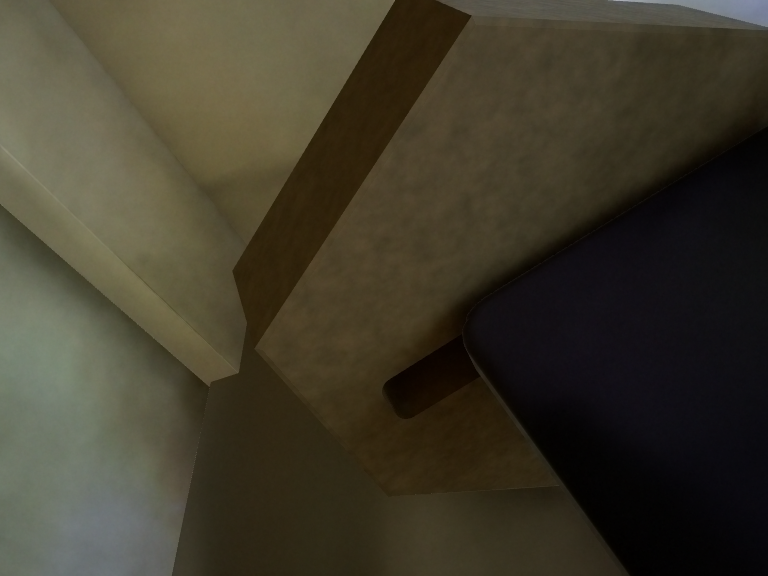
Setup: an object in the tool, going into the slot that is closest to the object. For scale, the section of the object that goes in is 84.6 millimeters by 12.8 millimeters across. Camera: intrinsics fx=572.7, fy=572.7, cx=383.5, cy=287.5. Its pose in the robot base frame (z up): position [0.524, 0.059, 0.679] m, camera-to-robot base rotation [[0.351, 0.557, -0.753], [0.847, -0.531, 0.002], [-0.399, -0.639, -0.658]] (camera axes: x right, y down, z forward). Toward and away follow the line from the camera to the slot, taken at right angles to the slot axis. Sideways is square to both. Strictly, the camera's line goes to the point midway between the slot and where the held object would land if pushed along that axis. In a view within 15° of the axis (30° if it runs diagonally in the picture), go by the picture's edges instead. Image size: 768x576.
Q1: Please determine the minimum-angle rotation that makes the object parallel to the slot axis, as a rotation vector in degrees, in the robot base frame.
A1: [0, -1, 0]
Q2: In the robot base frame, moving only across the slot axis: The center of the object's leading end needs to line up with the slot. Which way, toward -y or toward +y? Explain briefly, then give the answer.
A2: Move toward the bottom of the picture ≈ 21.3 mm, along [0.00, -0.92, -0.38]
Move further from the camera ≈ 5.5 mm, along [0.00, 0.38, -0.92]
y: 21.3 × -0.92 + 5.5 × 0.38 = -17.5 mm
=> -y
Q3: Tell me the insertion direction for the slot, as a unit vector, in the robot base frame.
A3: [-1.00, 0.00, 0.00]
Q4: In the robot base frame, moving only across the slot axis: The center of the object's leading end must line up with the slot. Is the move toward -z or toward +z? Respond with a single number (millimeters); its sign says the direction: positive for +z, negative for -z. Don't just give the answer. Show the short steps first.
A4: Move toward the bottom of the picture ≈ 21.3 mm, along [0.00, -0.92, -0.38]
Move further from the camera ≈ 5.5 mm, along [0.00, 0.38, -0.92]
z: 21.3 × -0.38 + 5.5 × -0.92 = -13.2 mm
=> -13.2
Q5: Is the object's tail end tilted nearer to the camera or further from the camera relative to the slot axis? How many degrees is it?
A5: 1° further
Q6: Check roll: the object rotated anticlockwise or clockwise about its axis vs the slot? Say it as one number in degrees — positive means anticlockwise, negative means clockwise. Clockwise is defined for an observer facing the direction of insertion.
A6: 0
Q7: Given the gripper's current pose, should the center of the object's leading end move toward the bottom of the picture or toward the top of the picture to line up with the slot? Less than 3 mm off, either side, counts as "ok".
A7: down
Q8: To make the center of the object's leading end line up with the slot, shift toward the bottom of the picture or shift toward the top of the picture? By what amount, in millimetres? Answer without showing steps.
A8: 21.3 mm down
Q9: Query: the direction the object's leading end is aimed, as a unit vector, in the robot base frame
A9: [-1.00, 0.00, 0.01]
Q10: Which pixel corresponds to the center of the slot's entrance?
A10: [555, 303]
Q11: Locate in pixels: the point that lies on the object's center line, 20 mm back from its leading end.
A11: [694, 281]
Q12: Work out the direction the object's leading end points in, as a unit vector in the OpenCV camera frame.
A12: [-0.36, -0.56, 0.74]
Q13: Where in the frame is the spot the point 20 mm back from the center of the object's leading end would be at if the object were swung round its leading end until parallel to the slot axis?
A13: [694, 280]
